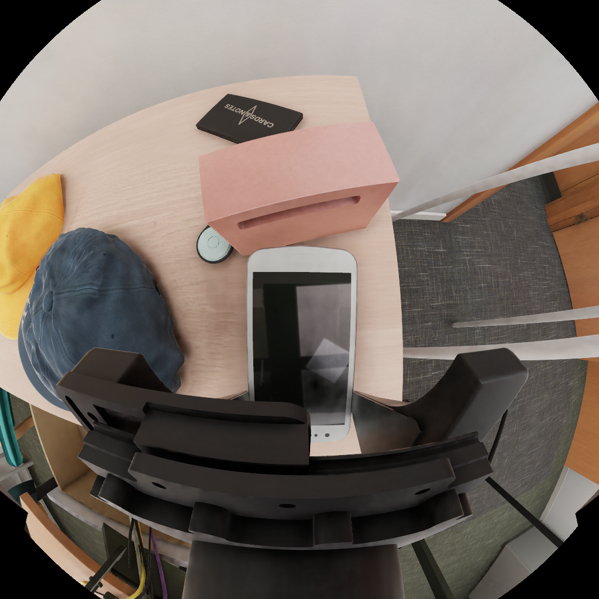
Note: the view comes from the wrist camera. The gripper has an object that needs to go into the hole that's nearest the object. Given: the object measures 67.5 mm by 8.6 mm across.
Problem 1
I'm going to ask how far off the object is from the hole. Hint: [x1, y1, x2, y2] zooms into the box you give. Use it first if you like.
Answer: [100, 120, 450, 470]
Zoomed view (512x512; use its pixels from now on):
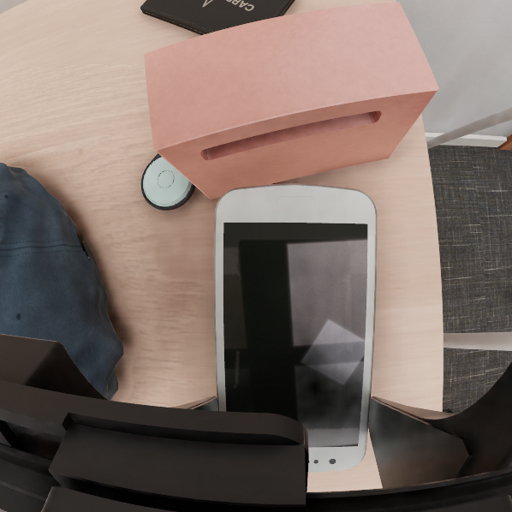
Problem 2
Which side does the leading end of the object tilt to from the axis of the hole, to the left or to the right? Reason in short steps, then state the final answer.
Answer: Leading end at (296,183)
50 mm back along its center line: (295,304)
If it were straight, that would be at (324,301)
The difference has a component of 30.1 px to the left
At about 2.44 px/mm, that's 30.1 / 2.44 = 12.3 mm
Its tail end leans asin(12.3 / 50) = 14° that way, so its leading end points to the right
So: Right
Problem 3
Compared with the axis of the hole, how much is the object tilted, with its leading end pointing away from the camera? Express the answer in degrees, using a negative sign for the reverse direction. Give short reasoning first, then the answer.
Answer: If it were straight, the object would be seen about 75° from end-on
It's seen about 79° from end-on
Its tail end leans 79 - 75 = 4° further from the camera, so its leading end points nearer to the camera
So: -4
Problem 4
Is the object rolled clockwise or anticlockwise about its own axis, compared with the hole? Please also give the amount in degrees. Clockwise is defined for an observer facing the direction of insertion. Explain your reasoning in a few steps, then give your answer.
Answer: Across its leading end, its midline runs from (246,183) to (346,184)
Matched to the hole, that would run from (246,183) to (346,184)
So it's rolled about 0°
So: 0°
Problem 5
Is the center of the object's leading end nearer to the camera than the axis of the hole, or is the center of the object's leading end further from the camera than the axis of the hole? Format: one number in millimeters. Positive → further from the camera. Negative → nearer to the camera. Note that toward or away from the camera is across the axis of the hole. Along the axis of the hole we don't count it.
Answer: 17.0
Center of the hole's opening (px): (292,133)
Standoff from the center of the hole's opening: 15.3 mm
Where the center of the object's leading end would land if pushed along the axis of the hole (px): (287,150)
